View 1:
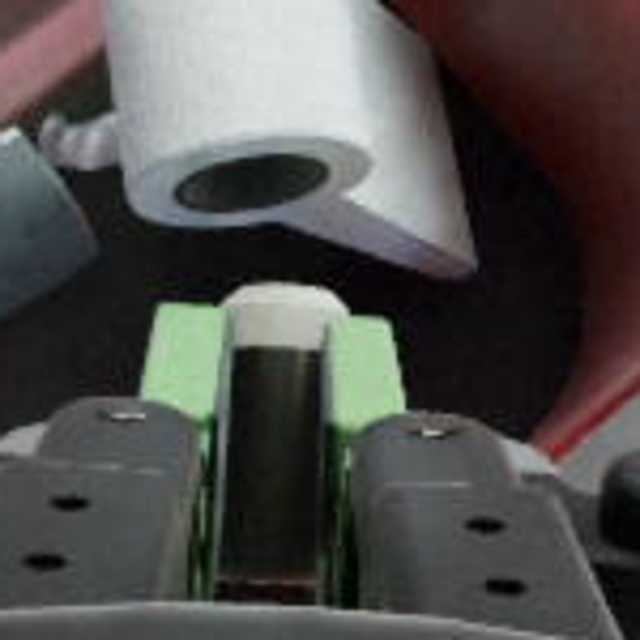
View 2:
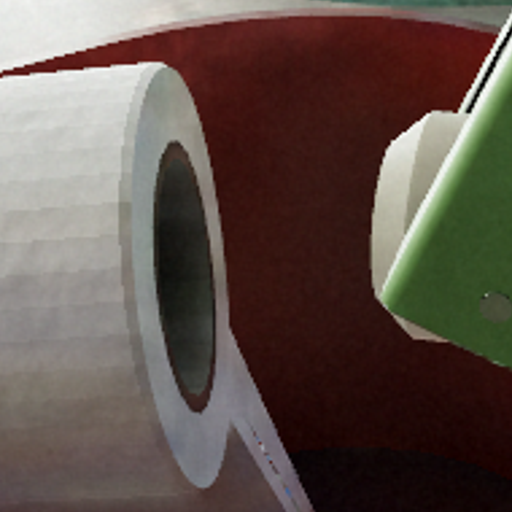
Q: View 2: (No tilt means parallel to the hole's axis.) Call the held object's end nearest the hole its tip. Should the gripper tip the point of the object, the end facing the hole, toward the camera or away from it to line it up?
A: Toward the camera
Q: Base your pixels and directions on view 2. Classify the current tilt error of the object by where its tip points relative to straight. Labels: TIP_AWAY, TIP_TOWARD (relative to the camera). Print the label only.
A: TIP_AWAY
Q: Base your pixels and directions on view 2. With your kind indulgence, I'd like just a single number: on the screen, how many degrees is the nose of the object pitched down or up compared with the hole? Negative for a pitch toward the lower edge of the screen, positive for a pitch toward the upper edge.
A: +10.8°
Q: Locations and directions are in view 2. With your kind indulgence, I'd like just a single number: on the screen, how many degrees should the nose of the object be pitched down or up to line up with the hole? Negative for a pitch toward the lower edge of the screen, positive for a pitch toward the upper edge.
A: -10.8°
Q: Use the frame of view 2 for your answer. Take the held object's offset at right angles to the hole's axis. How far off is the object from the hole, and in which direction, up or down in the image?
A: 2.4 mm up
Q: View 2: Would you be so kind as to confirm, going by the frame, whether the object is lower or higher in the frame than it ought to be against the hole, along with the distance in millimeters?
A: Higher, 2.4 mm
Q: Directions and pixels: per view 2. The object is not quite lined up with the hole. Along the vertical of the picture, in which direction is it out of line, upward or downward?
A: Upward
